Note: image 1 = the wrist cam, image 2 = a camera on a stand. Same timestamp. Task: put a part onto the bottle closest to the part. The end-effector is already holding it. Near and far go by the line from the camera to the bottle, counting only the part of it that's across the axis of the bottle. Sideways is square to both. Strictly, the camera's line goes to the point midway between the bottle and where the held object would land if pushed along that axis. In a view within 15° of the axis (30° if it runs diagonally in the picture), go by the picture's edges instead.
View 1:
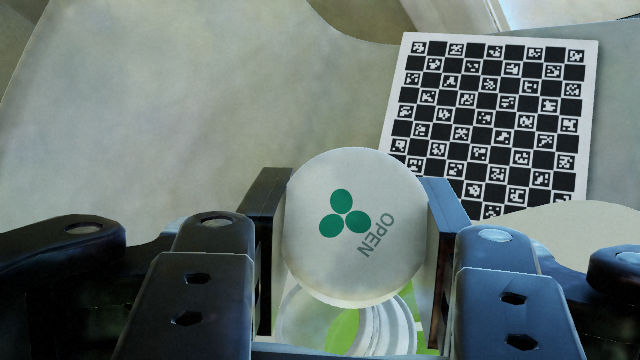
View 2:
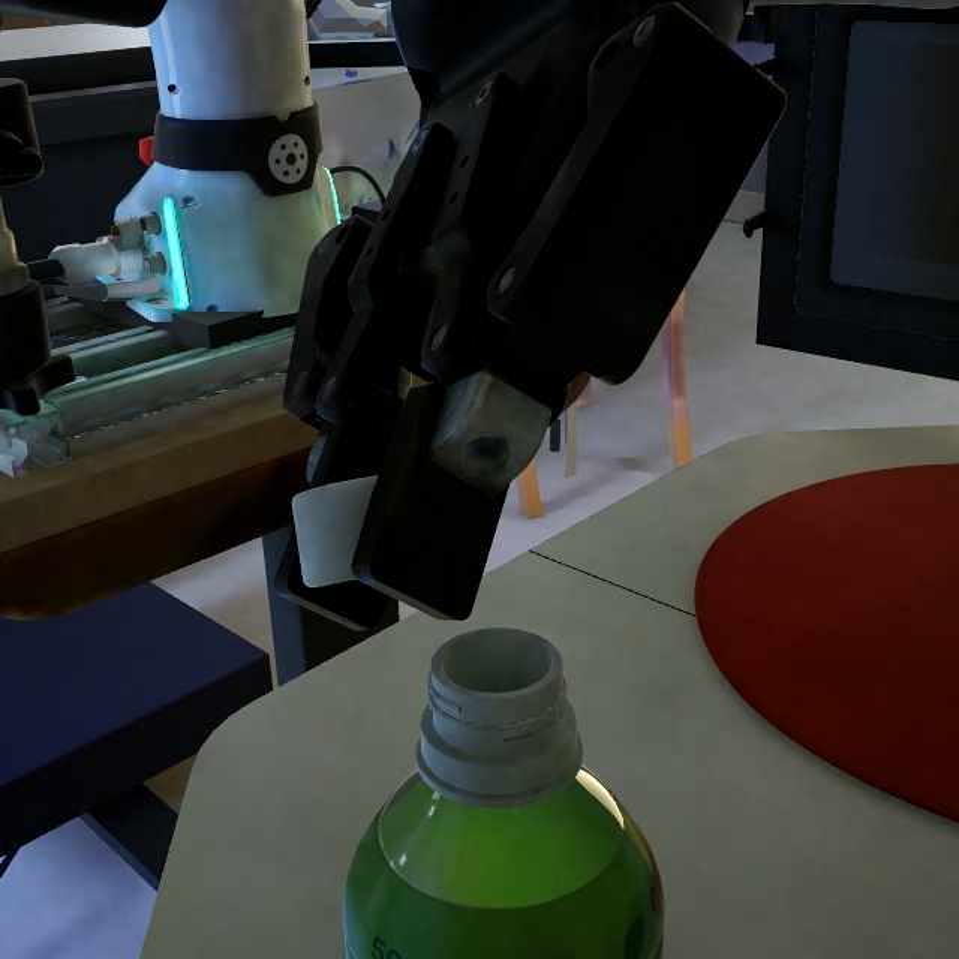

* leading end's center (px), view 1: (352, 237)
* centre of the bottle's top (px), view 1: (318, 322)
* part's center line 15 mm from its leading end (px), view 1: (354, 222)
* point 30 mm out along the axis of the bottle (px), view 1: (246, 283)
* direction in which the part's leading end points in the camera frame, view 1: [0.03, 0.28, 0.96]
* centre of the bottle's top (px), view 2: (496, 661)
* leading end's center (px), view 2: (385, 575)
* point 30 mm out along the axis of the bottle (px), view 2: (492, 517)
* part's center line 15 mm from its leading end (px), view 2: (371, 495)
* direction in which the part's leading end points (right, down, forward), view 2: [0.17, 0.98, -0.08]
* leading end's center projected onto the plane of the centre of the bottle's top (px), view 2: (390, 651)
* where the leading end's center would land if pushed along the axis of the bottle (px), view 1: (383, 263)
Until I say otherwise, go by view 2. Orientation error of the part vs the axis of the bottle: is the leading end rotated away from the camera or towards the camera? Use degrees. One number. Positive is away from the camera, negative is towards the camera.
-29.0
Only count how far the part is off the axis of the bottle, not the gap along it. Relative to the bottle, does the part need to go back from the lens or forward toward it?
Forward toward the lens, 5 mm.
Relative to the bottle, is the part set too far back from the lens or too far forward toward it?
Too far back from the lens, 5 mm.
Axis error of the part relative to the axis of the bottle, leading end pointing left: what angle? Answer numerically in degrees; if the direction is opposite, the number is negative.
-6.9
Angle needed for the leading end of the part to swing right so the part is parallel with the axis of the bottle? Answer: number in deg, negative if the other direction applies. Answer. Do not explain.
-6.9
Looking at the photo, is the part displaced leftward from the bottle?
Yes
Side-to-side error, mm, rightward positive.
-20 mm
